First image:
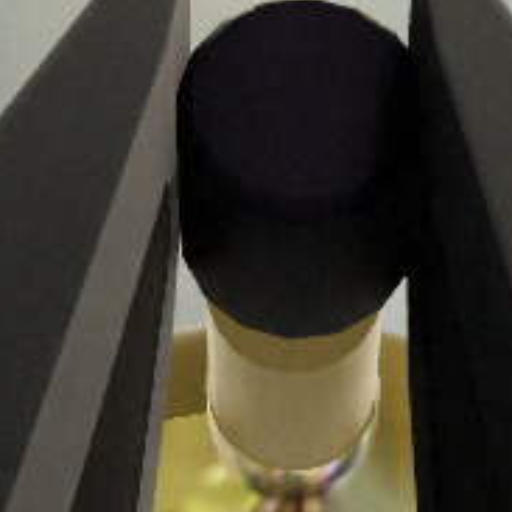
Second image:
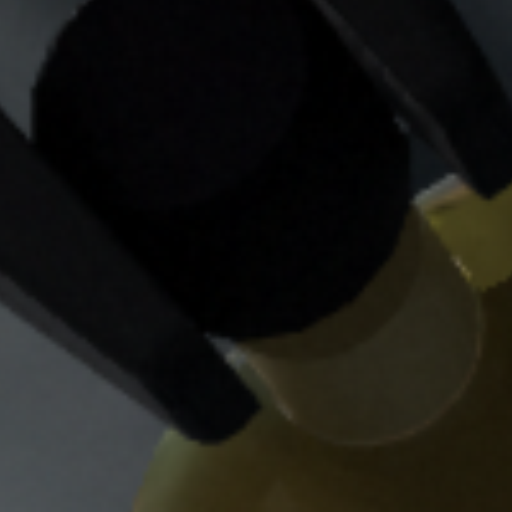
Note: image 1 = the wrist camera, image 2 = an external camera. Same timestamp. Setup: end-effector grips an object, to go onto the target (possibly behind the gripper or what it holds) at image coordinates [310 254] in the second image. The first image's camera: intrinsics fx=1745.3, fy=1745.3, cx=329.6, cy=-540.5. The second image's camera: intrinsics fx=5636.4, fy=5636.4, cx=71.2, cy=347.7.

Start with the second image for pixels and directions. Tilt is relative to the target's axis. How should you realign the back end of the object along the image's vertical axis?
Tilt it down
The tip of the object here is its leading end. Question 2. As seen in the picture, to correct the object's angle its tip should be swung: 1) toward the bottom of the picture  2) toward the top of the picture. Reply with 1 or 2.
2
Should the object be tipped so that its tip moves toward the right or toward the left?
Its tip should move toward the left.
